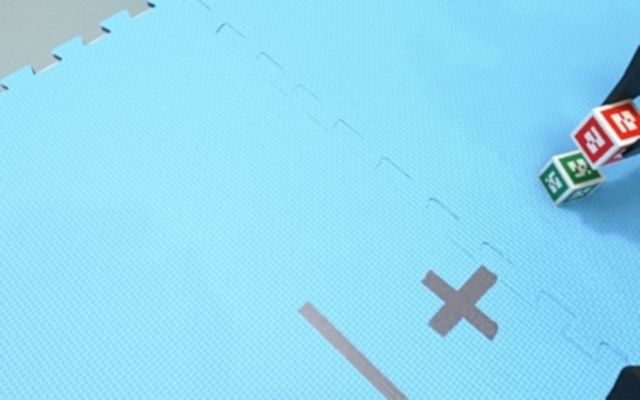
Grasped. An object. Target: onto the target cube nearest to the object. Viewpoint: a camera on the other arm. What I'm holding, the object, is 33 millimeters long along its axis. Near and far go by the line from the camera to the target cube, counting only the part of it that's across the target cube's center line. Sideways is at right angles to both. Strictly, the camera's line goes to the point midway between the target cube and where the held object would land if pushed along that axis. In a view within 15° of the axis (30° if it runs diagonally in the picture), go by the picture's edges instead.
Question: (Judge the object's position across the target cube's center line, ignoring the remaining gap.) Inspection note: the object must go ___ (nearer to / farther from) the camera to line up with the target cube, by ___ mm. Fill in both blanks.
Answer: Farther from, 8 mm
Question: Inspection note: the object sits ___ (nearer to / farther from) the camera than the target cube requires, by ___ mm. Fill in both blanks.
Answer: Nearer to, 8 mm
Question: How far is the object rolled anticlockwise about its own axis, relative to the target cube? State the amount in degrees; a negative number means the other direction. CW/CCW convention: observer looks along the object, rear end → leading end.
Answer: 1.0
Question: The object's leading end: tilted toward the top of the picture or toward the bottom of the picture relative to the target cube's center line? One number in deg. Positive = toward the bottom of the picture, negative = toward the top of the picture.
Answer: -0.5
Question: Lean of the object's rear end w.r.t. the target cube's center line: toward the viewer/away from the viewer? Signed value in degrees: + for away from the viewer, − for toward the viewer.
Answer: 0.2
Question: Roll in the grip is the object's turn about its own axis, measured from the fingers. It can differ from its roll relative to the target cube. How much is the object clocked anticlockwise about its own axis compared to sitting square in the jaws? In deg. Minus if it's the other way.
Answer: -0.4
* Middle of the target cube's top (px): (579, 167)
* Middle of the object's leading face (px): (599, 147)
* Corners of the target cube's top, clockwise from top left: (552, 156), (585, 147), (607, 179), (573, 189)
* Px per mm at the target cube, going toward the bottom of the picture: 1.3
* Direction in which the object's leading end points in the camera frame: [-0.05, 0.45, 0.89]
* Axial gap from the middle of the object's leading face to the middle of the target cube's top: 38 mm
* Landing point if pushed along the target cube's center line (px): (573, 172)
